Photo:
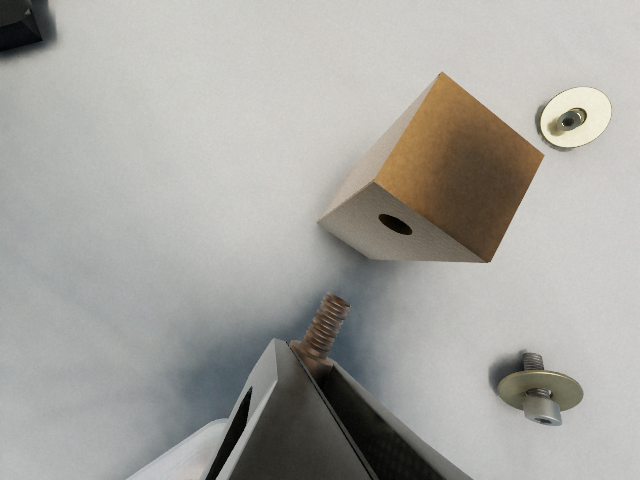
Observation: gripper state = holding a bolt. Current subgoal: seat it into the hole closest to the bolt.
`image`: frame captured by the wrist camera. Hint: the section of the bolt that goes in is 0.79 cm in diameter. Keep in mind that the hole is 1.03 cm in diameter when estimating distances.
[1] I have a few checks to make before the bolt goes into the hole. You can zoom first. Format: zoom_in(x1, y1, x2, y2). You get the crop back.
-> zoom_in(260, 170, 510, 420)
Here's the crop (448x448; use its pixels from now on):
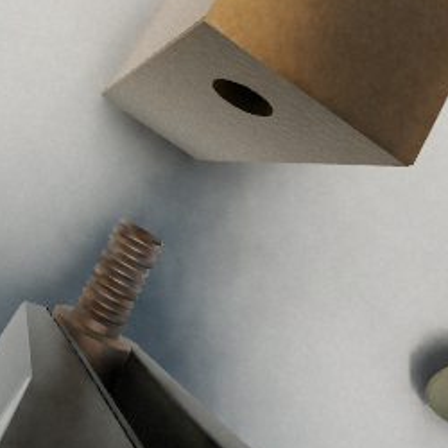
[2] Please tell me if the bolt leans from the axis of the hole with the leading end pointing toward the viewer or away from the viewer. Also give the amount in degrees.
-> 0°
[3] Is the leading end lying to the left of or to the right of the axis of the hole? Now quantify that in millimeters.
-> Left, 2.9 mm
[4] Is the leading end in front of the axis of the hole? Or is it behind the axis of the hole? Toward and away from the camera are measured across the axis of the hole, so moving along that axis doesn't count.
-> Behind
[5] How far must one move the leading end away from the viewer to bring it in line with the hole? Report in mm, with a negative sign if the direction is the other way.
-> -3.3
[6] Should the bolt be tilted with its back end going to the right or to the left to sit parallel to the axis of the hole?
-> Left
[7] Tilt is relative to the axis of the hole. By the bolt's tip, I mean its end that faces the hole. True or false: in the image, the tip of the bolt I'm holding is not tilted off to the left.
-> False
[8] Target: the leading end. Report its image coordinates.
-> [141, 229]
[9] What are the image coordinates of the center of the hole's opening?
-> [241, 98]
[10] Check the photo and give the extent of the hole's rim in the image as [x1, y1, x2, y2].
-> [212, 78, 273, 116]
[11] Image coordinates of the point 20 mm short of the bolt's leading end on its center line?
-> [81, 350]
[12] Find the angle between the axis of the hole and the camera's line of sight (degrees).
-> 70°
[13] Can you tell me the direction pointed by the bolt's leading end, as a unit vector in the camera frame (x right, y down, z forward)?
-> [0.46, -0.87, 0.17]
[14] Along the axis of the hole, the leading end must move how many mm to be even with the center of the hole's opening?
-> 25.4 mm
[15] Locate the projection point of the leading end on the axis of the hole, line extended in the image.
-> [158, 239]
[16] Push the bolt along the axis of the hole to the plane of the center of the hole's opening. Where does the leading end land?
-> [221, 95]
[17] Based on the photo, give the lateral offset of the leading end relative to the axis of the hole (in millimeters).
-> 4.4 mm
